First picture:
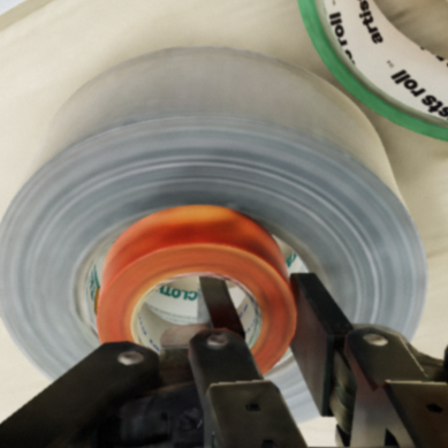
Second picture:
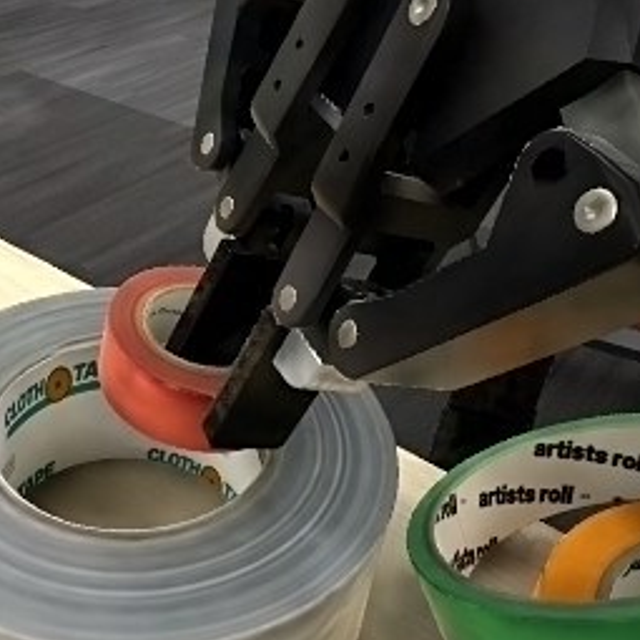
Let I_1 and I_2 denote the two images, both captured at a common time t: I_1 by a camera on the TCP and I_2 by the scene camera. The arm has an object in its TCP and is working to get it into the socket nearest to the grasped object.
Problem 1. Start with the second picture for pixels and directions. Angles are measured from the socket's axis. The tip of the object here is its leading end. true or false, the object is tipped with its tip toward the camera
false
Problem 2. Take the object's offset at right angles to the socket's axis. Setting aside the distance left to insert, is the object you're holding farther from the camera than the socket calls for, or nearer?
Farther
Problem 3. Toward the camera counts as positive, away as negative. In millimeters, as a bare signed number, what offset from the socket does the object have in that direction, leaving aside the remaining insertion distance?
-8.8
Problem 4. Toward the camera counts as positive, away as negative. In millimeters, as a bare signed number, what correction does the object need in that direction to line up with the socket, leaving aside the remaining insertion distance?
8.8
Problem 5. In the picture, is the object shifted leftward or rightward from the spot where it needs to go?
It's shifted rightward.
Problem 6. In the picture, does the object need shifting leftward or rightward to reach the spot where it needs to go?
It needs shifting leftward.
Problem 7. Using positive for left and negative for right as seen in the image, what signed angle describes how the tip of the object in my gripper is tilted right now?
8°
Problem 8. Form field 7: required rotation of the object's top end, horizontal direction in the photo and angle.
Left, 8°
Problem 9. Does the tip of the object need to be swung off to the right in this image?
Yes.
